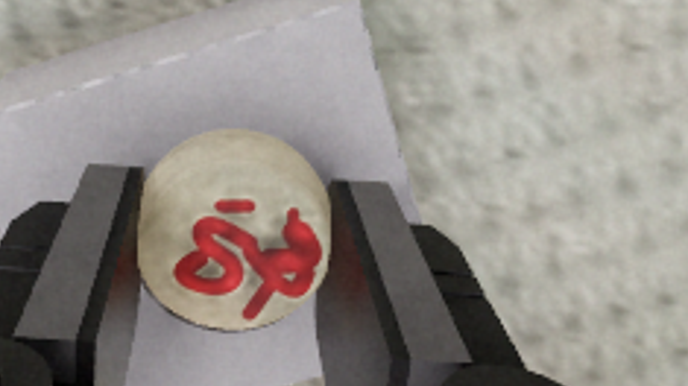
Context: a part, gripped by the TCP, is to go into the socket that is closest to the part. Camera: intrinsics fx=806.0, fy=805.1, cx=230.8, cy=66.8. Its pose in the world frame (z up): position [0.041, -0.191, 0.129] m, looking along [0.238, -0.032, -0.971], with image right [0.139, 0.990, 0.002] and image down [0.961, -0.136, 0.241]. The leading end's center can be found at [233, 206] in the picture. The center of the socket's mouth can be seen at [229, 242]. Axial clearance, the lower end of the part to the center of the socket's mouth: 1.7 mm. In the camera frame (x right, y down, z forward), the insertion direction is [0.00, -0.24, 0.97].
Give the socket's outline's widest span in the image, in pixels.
201
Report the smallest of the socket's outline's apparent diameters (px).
184
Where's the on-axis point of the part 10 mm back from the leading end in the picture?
[233, 249]
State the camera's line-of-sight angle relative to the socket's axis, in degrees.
26.2
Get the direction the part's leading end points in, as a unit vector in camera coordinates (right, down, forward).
[0.00, -0.35, 0.94]
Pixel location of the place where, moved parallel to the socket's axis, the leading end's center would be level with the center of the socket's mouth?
[233, 201]
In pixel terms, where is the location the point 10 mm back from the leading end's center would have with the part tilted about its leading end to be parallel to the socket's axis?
[233, 240]
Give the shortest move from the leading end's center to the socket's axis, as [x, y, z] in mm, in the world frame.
[5.9, -1.3, 0.0]
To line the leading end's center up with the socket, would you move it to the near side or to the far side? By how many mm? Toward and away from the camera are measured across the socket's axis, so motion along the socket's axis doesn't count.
6.0 mm to the far side
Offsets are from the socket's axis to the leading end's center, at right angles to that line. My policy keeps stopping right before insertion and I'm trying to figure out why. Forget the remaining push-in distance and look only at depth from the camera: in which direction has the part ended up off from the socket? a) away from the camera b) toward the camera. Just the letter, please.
b
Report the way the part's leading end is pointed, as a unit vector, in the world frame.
[-0.11, 0.02, -0.99]
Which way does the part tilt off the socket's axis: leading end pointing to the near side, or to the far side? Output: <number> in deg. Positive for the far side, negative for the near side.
-6.4
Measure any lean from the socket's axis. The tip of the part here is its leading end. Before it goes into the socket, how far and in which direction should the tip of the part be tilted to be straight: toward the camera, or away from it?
6.4° away from the camera
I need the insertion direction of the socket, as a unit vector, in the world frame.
[0.00, 0.00, -1.00]
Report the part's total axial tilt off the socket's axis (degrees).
6.5
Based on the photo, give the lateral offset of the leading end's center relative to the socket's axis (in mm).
6.0
